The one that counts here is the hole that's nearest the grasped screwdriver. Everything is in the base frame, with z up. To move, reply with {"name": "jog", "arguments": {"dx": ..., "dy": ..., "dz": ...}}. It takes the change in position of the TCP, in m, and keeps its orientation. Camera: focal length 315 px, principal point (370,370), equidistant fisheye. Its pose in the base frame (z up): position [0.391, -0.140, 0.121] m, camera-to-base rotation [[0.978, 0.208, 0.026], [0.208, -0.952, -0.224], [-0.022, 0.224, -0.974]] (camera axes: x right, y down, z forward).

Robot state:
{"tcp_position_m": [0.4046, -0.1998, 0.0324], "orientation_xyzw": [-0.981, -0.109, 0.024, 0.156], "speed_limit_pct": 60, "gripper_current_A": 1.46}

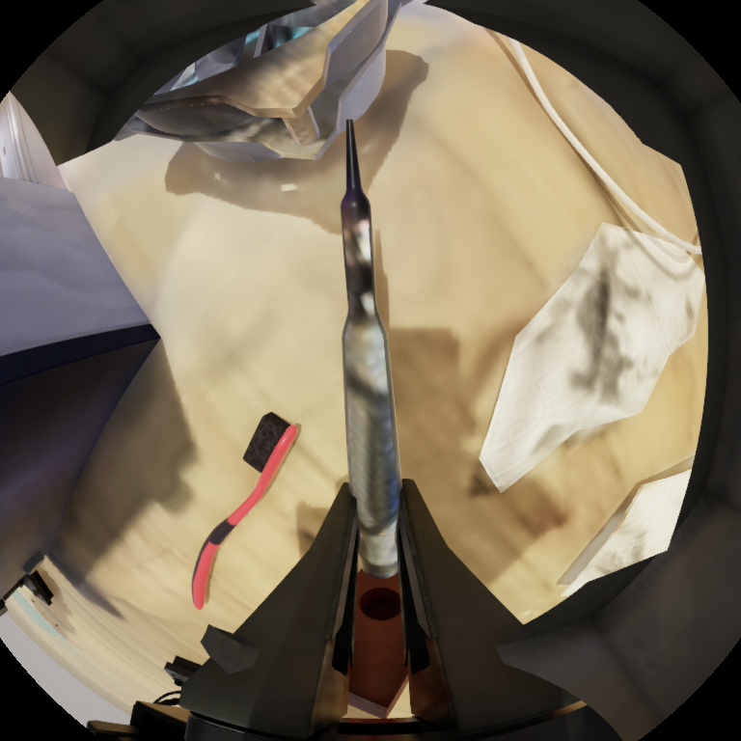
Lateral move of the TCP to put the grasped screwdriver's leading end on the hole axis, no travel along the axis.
{"name": "jog", "arguments": {"dx": 0.0006, "dy": 0.0001, "dz": 0.0033}}
